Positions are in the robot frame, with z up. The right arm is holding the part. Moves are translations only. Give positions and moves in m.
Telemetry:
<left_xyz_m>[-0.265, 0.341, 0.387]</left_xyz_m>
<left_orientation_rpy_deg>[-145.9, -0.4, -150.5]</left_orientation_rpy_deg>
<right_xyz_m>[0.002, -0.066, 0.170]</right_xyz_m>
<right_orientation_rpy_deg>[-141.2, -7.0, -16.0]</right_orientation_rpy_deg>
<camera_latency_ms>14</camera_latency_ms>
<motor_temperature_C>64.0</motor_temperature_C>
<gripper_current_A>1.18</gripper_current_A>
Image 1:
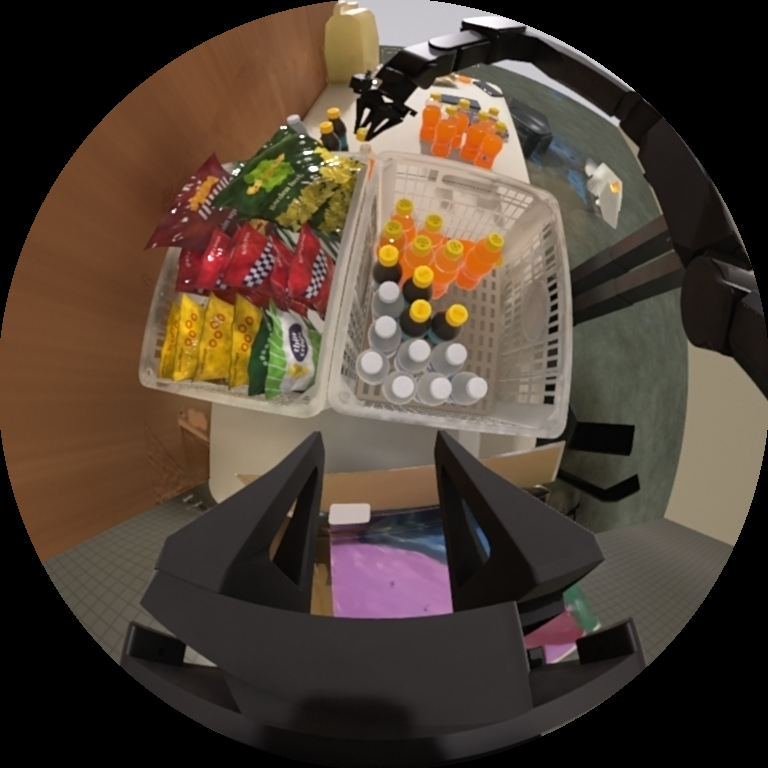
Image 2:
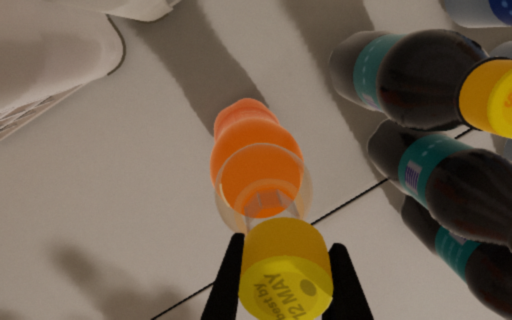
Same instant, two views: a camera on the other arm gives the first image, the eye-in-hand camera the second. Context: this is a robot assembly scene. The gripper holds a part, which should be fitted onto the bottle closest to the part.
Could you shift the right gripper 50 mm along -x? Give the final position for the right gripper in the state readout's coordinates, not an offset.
[-0.048, -0.066, 0.170]
